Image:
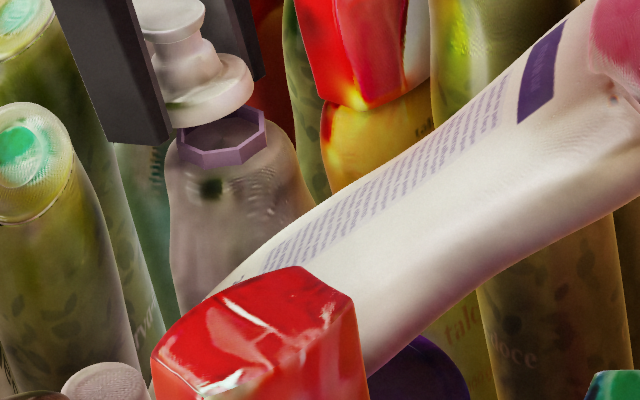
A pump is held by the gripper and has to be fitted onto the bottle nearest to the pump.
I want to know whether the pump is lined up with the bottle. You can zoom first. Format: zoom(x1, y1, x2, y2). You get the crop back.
zoom(80, 0, 290, 210)
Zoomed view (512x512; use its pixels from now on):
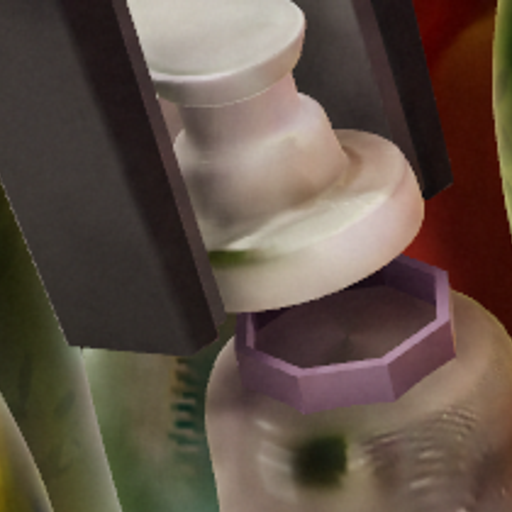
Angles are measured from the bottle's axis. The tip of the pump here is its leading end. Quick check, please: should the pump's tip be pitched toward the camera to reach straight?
No
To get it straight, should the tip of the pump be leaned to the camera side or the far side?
Lean it 6.4° to the far side.
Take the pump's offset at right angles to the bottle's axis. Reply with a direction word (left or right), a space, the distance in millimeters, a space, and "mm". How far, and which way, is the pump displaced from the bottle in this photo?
left 3.7 mm
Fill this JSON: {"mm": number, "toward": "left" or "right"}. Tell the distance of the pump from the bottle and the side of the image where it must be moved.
{"mm": 3.7, "toward": "right"}
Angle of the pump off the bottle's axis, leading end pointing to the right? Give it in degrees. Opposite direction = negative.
5.6
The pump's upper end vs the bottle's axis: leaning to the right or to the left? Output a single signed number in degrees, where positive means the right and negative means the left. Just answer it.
-5.6
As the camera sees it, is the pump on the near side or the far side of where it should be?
the far side
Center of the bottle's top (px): (340, 310)
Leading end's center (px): (294, 247)
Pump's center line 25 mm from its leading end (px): (231, 52)
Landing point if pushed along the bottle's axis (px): (304, 295)
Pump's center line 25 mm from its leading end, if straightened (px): (254, 57)
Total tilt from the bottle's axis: 8.5°
